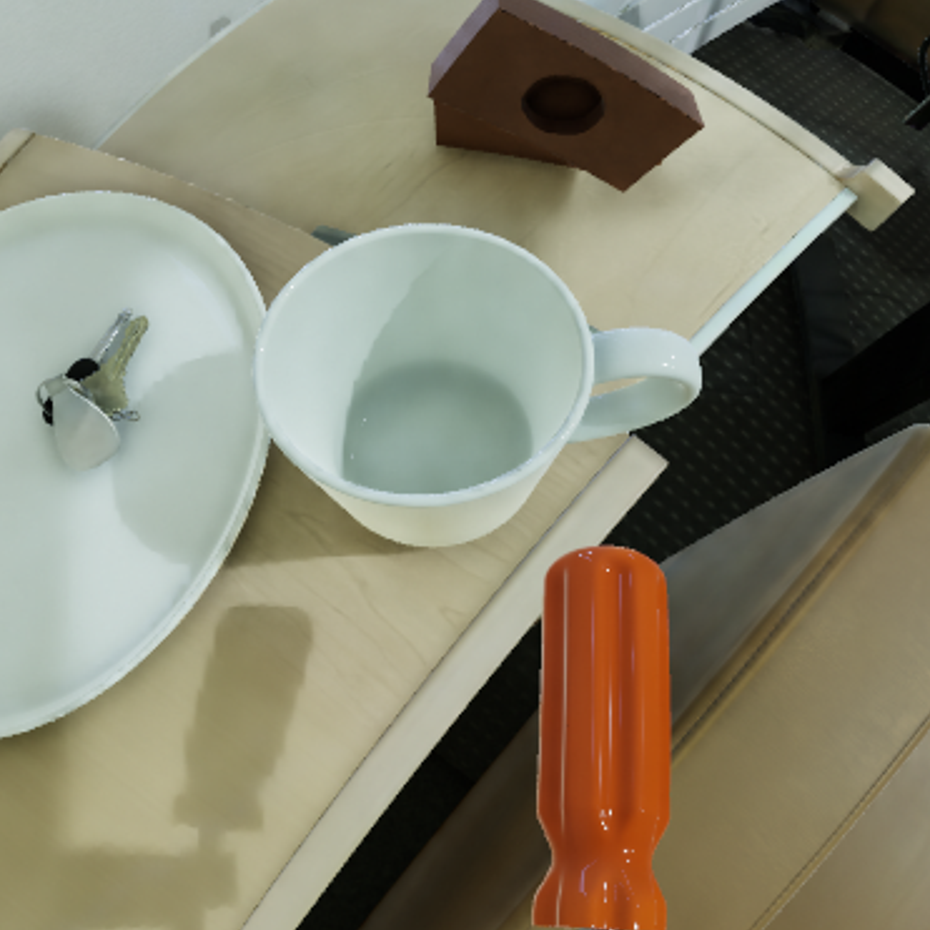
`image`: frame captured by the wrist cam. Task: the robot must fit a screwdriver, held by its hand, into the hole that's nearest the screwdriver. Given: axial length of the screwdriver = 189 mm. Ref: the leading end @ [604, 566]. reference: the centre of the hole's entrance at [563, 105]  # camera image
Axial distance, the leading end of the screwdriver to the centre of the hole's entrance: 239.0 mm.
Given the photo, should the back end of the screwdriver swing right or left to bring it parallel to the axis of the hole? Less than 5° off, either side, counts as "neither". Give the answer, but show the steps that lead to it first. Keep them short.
Leading end at [604, 566]
50 mm back along its center line: [604, 769]
If it were straight, that would be at [605, 769]
The difference has a component of 1.1 px left
At about 4.54 px/mm, that's 1.1 / 4.54 = 0.2 mm
Its back end leans asin(0.2 / 50) = 0° that way
Answer: neither

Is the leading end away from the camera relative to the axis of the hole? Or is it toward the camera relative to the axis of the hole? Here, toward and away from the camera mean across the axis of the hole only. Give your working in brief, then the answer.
Leading end at [604, 566], hole at [563, 105]
Gap along the axis ≈ 239.0 mm
Pushed straight in, it lands at [567, 88]
Its miss has a component of 17.1 px toward the camera
Scale that way ≈ 1.87 px/mm
Offset = 17.1 / 1.87 = 9.1 mm
Answer: toward

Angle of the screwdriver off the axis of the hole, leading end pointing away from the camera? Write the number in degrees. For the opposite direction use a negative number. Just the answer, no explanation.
0
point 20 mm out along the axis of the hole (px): [565, 126]
